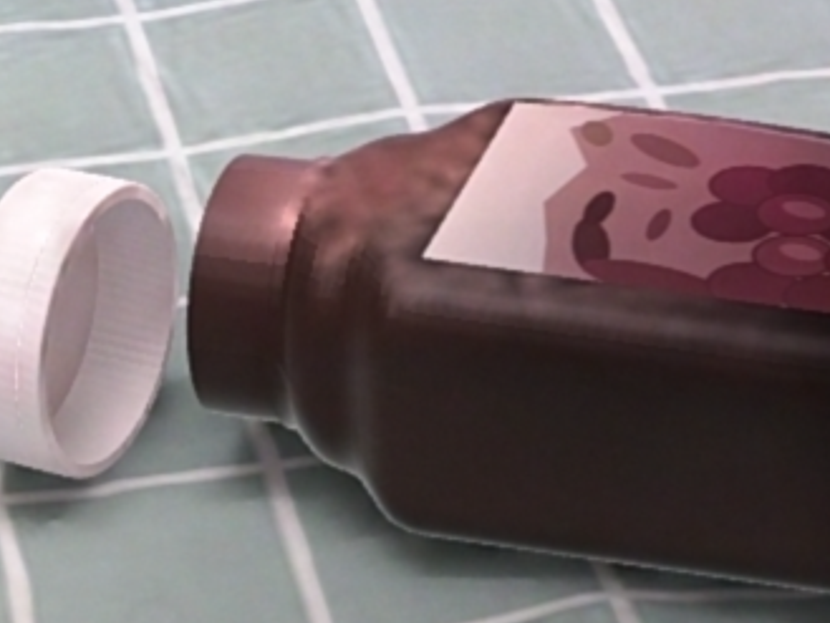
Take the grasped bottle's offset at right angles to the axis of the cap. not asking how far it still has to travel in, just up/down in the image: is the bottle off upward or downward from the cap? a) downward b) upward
b

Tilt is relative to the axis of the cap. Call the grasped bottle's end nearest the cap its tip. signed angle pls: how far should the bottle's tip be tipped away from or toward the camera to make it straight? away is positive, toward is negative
+6°

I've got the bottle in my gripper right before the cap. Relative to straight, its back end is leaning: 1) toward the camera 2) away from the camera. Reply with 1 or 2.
2

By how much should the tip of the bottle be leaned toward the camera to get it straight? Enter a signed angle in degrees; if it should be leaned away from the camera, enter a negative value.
-6°

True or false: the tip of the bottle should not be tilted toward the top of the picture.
False

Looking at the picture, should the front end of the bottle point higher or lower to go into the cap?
higher

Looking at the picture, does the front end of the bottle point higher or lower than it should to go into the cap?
lower

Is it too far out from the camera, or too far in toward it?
Too far out from the camera, 10.3 mm.

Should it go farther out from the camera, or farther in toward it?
Farther in toward the camera, 10.3 mm.

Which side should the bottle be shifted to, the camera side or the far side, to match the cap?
The camera side, 10.3 mm.
